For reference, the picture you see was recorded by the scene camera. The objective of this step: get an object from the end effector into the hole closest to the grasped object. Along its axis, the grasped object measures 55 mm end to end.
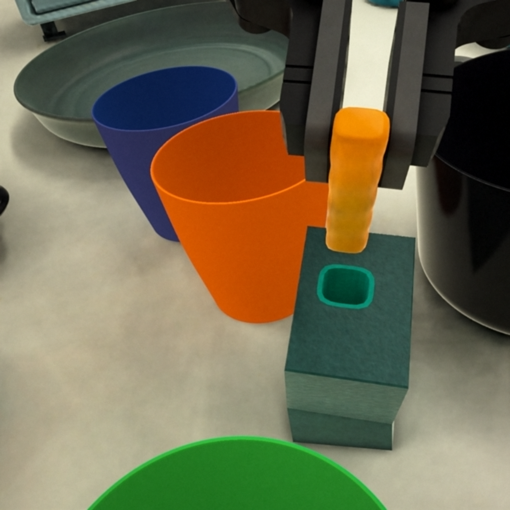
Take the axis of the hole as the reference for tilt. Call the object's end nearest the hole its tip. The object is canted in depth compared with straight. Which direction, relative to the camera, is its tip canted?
Away from the camera

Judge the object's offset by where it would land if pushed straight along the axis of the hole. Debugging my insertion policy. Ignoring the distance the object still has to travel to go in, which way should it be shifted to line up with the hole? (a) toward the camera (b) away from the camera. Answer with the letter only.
b

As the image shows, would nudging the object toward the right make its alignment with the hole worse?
No

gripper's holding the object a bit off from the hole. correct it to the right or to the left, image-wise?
to the right
